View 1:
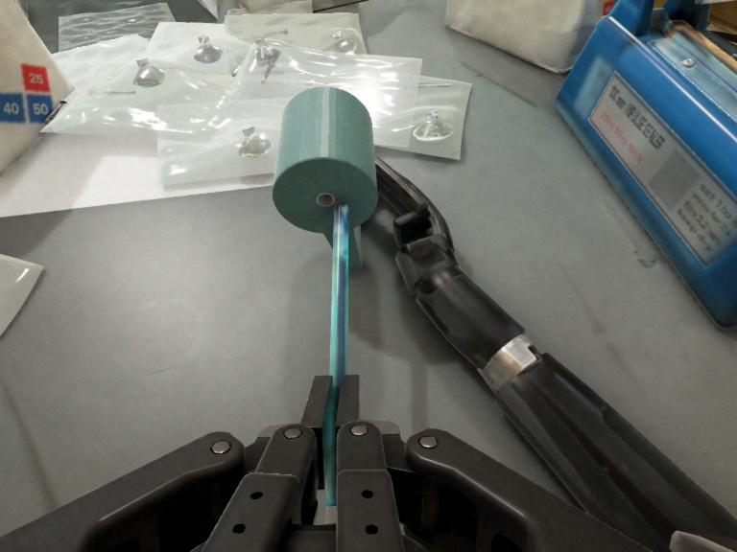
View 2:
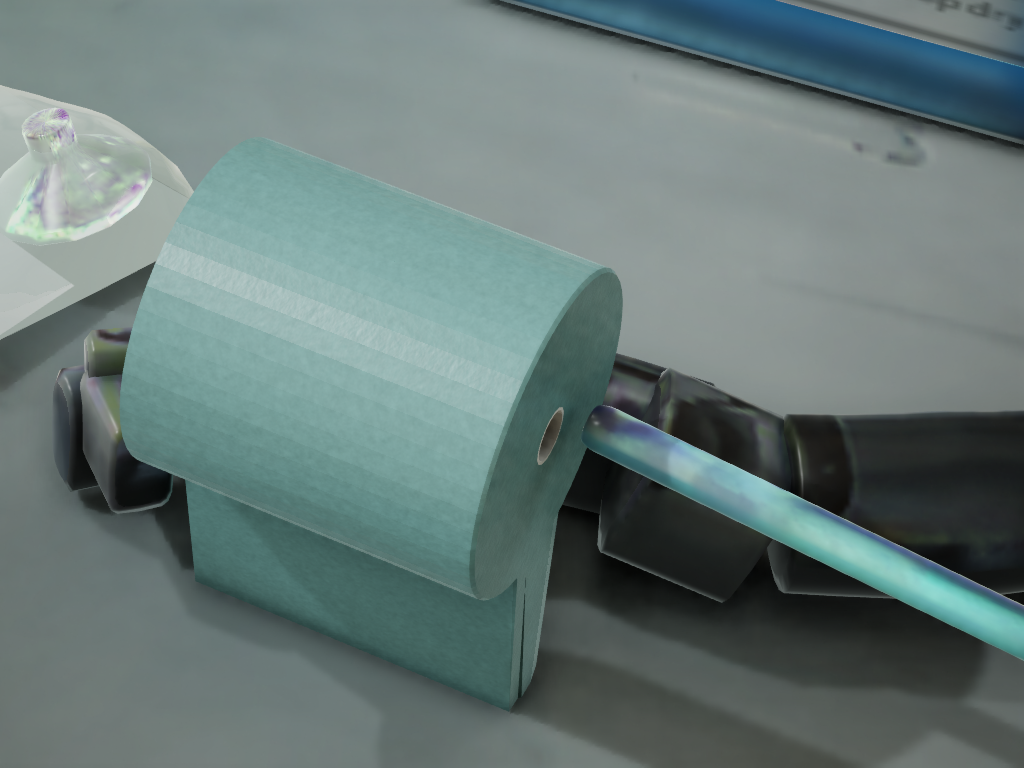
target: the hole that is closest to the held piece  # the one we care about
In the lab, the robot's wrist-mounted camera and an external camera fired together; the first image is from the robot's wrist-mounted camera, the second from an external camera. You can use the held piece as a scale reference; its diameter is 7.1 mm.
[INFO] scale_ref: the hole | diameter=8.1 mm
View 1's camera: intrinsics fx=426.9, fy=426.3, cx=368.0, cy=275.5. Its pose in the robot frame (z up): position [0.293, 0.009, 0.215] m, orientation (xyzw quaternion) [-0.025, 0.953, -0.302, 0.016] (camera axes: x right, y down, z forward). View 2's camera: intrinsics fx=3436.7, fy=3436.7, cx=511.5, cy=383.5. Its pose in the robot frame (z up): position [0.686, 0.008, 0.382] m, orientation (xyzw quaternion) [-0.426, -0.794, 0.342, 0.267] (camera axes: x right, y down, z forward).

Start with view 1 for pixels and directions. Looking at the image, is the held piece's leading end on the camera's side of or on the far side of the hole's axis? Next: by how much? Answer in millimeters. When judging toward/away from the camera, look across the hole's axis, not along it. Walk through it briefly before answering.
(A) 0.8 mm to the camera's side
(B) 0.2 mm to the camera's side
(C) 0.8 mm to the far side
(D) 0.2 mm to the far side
View 1: leading end at (341, 205), hole at (325, 199)
View 2: leading end at (588, 422), hole at (550, 436)
Let g be the gap along the axis, d the offset away from view 1's camera, and s the offset to the right in view 1
s ≈ 7.9 mm
In view 1 it looks 2.5 mm out along the axis: 0.7 g + 0.71 d - 0.02 s = 2.5
In view 2 it looks 4.5 mm out along the axis: 0.97 g + 0.13 d + 0.19 s = 4.5
Solving: g = 3.0 mm, d = 0.8 mm
=> C
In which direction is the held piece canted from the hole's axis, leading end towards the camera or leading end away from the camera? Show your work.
Leading end at (341, 205)
50 mm back along its center line: (340, 294)
If it were straight, that would be at (341, 289)
The difference has a component of 5.3 px away from the camera
At about 1.26 px/mm, that's 5.3 / 1.26 = 4.2 mm
Its tail end leans asin(4.2 / 50) = 5° that way, so its leading end points towards the camera
=> Towards
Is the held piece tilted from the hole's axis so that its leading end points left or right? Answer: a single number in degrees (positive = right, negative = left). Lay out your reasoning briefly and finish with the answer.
Leading end at (341, 205)
50 mm back along its center line: (340, 294)
If it were straight, that would be at (341, 289)
The difference has a component of 1.6 px left
At about 2.3 px/mm, that's 1.6 / 2.3 = 0.7 mm
Its tail end leans asin(0.7 / 50) = 1° that way, so its leading end points right
=> +1
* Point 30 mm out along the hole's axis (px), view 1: (324, 246)
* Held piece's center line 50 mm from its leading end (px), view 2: (892, 569)
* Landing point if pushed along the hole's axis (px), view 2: (570, 415)
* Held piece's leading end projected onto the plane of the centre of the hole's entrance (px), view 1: (341, 201)
